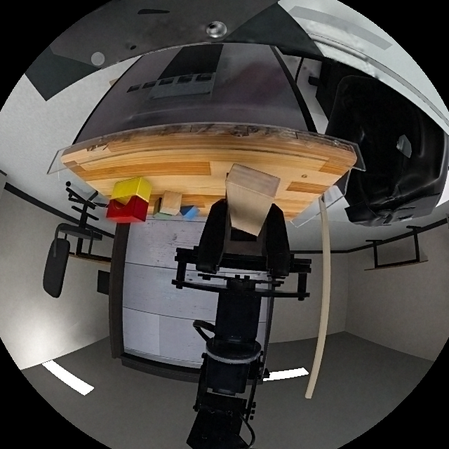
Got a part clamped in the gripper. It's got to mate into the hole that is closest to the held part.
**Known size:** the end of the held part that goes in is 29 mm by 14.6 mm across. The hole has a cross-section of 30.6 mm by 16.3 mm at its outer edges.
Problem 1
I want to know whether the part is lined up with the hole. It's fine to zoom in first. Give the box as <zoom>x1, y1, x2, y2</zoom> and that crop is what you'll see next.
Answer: <zoom>200, 160, 300, 260</zoom>
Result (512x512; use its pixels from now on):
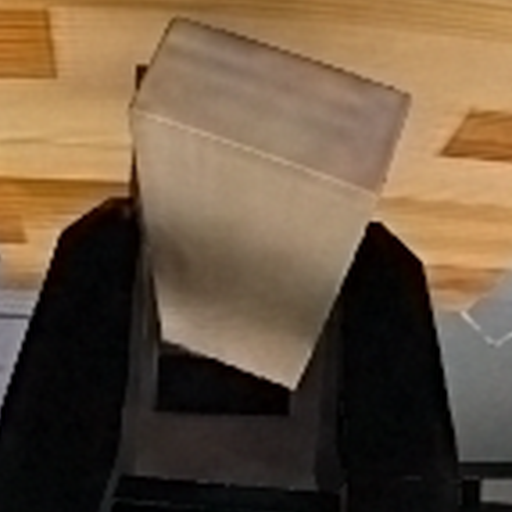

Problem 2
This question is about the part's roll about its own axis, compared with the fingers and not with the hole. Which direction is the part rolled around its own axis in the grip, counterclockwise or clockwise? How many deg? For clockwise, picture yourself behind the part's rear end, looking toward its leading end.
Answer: 17° clockwise

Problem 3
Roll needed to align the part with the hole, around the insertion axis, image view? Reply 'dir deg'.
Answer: ccw 21

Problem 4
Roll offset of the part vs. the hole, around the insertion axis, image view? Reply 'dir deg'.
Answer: cw 21

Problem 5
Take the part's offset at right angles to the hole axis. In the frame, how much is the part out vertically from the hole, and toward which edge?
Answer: 6.7 mm, toward the top edge

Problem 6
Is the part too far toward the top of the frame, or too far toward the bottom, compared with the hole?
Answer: Too far toward the top
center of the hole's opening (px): [223, 376]
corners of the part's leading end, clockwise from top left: [188, 277], [319, 327], [294, 391], [161, 338]
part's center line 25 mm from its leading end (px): [245, 295]
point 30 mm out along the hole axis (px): [226, 340]
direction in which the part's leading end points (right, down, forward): [0.09, 0.27, 0.96]
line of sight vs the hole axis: 13°

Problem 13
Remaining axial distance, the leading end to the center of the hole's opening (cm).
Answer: Hard to tell when looking along the axis: probably 0.00 to 1.90 cm. A look from the side would settle it.
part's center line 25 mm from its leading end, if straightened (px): [245, 295]
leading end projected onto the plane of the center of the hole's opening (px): [239, 346]
